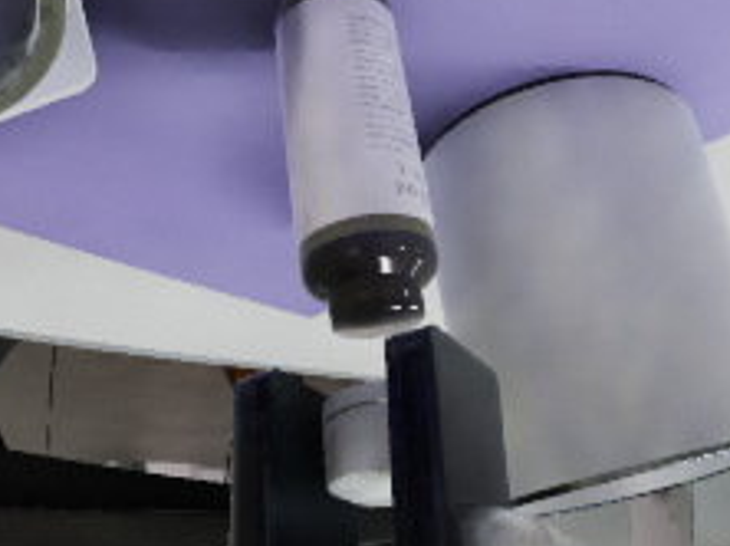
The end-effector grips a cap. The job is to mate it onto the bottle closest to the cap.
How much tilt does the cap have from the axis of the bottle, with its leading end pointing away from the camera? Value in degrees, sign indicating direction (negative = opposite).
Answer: 9
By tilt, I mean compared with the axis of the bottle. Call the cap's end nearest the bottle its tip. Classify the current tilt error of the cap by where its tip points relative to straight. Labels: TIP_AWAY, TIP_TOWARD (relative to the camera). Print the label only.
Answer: TIP_AWAY
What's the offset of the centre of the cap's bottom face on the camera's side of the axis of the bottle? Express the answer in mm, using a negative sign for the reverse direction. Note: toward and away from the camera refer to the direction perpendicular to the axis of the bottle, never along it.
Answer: 5.2
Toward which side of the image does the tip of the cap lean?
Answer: Right
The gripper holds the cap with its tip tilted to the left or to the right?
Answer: The tip is tilted to the right.
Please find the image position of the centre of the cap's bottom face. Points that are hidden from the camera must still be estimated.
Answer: (393, 405)
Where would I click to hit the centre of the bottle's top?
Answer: (378, 322)
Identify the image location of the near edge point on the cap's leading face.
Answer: (389, 376)
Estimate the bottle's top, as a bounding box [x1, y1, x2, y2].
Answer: [331, 303, 425, 339]
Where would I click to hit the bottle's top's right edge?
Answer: (426, 314)
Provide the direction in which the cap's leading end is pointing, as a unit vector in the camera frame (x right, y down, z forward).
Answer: [-0.08, -0.84, 0.53]
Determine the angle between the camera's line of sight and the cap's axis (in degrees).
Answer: 68
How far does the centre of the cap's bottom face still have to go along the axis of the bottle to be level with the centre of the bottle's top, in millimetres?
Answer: 15.6 mm
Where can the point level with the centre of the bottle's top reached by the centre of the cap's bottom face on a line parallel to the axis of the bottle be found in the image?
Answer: (377, 311)
